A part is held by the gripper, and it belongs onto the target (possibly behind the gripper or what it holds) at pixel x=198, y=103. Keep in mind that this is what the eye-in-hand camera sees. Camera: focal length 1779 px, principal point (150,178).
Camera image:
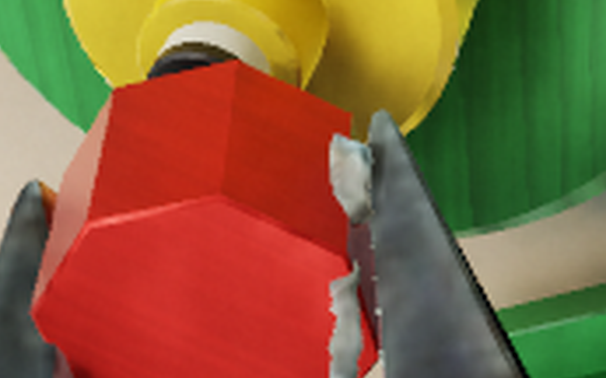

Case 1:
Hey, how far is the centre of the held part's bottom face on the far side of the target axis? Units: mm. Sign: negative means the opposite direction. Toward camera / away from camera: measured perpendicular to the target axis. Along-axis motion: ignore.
3.1
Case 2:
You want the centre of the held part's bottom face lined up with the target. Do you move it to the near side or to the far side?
near side
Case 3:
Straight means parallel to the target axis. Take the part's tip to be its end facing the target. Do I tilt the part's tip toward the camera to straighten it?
Yes.
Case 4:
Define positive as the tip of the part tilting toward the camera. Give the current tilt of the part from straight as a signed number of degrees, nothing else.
-8
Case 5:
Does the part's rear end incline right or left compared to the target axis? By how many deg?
11° right
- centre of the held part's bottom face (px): (223,188)
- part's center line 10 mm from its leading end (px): (211,286)
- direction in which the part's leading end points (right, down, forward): [0.11, -0.61, 0.79]
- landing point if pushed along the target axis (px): (237,160)
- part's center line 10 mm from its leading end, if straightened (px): (175,287)
